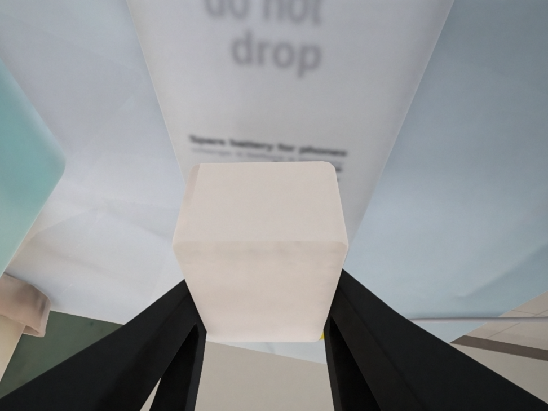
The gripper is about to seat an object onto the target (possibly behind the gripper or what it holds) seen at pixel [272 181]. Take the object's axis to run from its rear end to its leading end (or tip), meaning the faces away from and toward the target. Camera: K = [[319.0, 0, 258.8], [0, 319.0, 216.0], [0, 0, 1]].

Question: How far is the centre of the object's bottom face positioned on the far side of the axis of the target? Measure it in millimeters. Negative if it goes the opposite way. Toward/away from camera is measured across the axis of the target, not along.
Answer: -0.5
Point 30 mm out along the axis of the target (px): (255,263)
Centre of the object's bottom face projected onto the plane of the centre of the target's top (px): (273,180)
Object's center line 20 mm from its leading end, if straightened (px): (249,297)
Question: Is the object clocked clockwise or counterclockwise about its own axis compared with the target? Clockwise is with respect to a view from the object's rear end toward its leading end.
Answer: Counterclockwise
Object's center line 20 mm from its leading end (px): (261,297)
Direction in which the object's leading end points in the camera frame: [0.03, -0.77, 0.63]
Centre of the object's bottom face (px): (262,231)
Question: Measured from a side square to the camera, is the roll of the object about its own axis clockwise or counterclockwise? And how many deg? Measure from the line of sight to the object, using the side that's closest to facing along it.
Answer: Counterclockwise, 3 degrees
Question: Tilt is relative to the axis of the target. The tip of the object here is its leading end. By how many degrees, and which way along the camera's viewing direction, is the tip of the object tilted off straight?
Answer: 4° away from the camera
